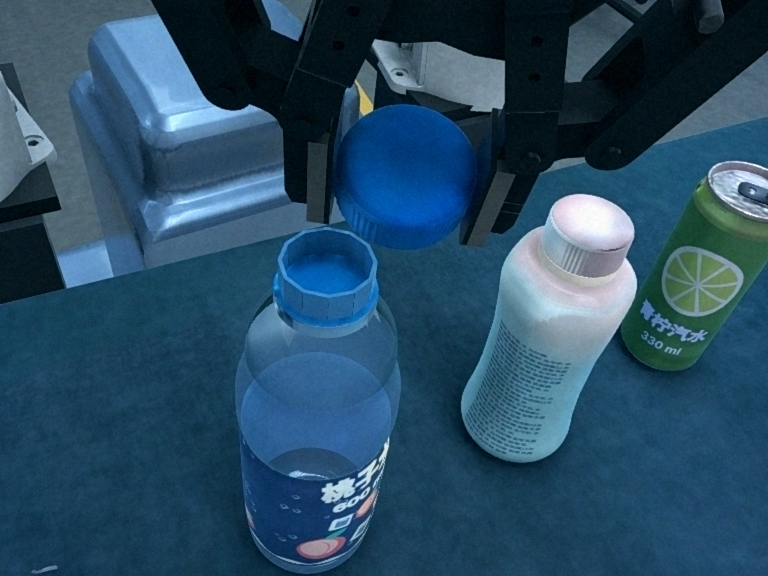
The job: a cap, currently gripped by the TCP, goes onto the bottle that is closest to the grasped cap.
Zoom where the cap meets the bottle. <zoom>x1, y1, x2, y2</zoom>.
<zoom>190, 50, 540, 400</zoom>
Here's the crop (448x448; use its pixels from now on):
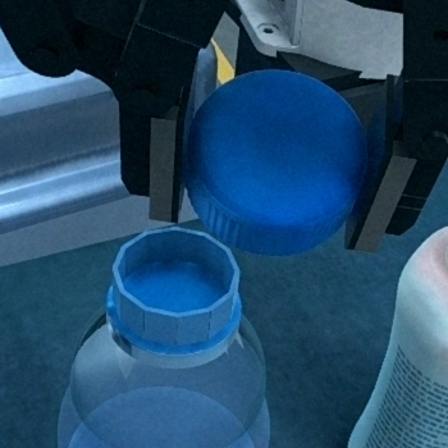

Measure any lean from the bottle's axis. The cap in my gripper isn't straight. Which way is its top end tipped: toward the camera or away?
Toward the camera.

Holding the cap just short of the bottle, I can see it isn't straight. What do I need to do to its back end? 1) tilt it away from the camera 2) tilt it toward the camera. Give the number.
1

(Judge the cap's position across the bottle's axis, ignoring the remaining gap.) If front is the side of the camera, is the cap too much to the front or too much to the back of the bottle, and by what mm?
Too much to the front, 8.5 mm.

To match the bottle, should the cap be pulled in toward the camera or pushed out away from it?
Pushed out

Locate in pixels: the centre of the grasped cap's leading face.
(271, 176)

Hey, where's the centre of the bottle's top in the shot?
(176, 270)

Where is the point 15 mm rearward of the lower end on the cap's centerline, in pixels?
(279, 144)

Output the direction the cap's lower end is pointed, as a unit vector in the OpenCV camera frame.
[-0.09, 0.33, 0.94]

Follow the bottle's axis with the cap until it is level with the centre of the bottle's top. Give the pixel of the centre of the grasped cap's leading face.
(251, 301)

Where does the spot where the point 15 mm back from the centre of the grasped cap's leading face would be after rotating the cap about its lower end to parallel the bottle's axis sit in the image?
(279, 123)

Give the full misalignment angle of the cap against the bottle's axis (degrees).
23.9 deg
